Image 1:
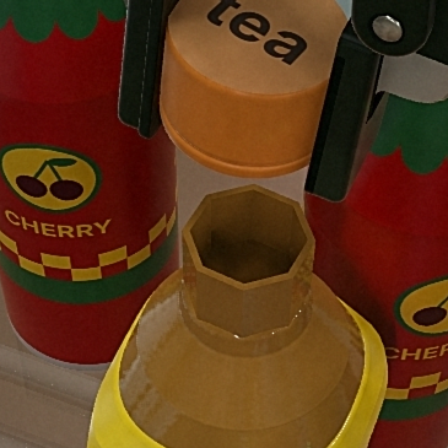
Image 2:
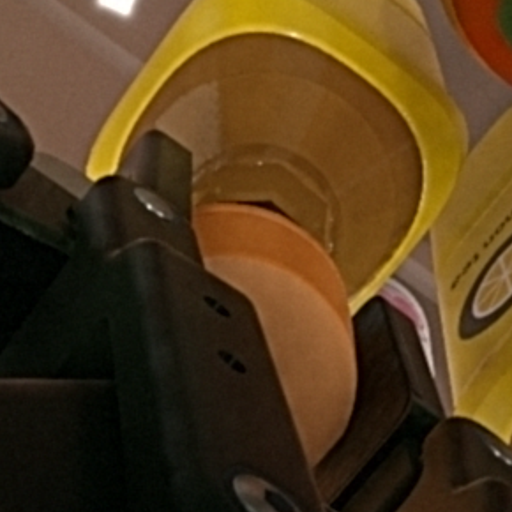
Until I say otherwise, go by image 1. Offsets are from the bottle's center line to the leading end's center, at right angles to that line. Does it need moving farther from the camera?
No.
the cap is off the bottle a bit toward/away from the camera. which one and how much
away, 3.6 mm
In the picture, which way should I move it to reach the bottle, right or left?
right
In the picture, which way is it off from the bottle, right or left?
left
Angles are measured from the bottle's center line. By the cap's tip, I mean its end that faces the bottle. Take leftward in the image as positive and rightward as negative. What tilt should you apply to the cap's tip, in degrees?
-4°
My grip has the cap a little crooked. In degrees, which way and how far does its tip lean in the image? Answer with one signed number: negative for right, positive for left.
4°
